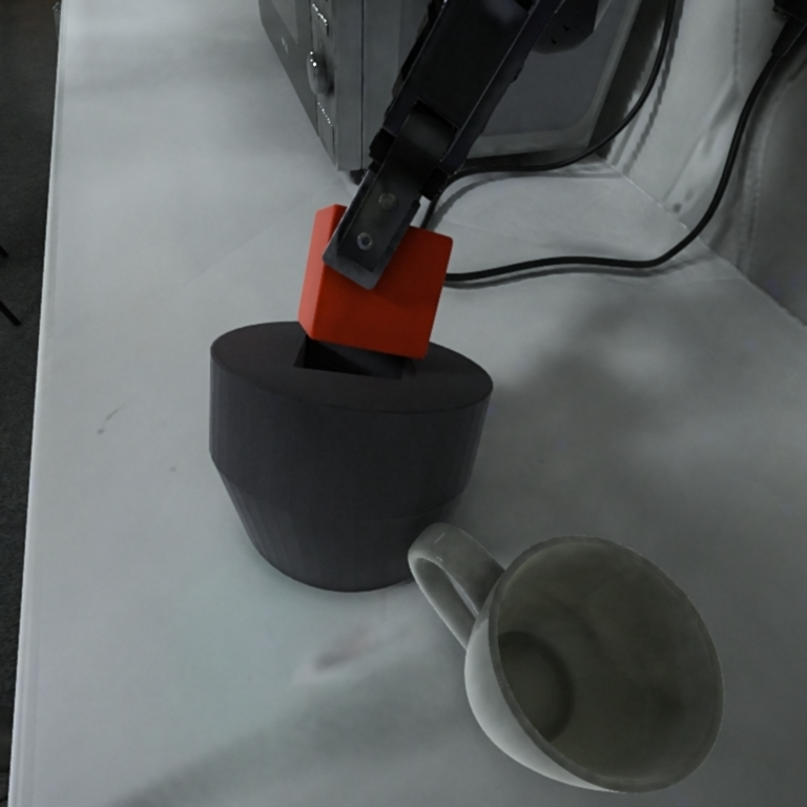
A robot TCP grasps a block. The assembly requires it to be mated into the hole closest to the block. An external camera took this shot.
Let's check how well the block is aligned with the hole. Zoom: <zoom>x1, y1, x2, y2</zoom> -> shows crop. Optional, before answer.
<zoom>220, 180, 490, 450</zoom>
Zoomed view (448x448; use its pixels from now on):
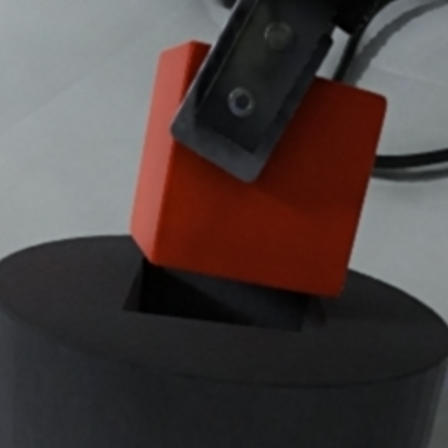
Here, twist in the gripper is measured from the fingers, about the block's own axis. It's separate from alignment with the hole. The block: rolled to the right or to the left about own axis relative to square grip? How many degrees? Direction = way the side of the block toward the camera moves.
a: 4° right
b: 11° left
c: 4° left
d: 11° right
d
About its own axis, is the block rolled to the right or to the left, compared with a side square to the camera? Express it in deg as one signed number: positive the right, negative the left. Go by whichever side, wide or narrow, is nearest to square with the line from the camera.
15
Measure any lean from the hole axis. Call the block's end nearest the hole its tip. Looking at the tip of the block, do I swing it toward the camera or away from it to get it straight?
Away
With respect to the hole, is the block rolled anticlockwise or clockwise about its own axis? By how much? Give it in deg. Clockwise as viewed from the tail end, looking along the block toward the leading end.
12° anticlockwise
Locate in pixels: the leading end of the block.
(227, 264)
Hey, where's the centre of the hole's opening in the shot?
(229, 292)
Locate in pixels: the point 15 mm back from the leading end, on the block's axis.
(239, 208)
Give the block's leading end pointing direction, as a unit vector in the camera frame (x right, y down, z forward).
[-0.23, 0.94, 0.24]
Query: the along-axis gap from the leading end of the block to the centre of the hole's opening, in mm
7.4
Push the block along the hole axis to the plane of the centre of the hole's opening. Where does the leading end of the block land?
(224, 290)
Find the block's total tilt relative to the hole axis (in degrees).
8
